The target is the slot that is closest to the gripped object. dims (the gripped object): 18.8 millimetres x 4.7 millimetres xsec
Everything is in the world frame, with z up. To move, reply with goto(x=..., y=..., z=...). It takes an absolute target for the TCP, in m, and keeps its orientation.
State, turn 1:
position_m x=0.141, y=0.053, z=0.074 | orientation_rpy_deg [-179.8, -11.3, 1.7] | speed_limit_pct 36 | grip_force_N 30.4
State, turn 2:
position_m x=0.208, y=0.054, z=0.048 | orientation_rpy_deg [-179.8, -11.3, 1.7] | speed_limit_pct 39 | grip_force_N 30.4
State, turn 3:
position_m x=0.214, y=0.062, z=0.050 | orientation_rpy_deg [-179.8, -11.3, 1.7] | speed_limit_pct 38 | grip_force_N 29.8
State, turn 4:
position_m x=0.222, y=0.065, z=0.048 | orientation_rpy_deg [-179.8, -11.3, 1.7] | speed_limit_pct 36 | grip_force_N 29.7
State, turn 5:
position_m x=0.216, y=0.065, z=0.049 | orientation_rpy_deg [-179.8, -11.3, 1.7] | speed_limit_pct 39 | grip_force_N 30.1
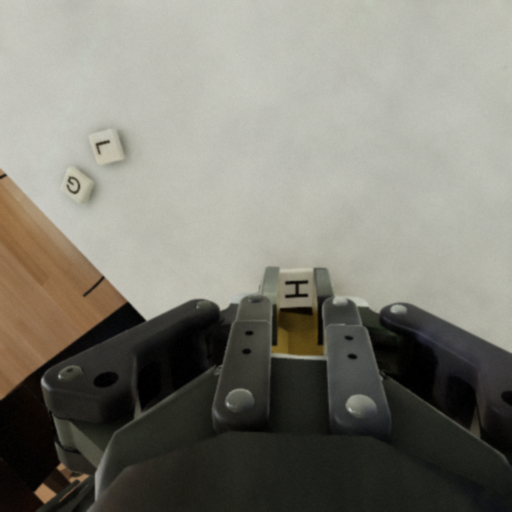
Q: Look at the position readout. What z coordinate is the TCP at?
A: 0.049

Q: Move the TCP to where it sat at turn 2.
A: goto(x=0.208, y=0.054, z=0.048)

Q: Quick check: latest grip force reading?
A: 30.1 N
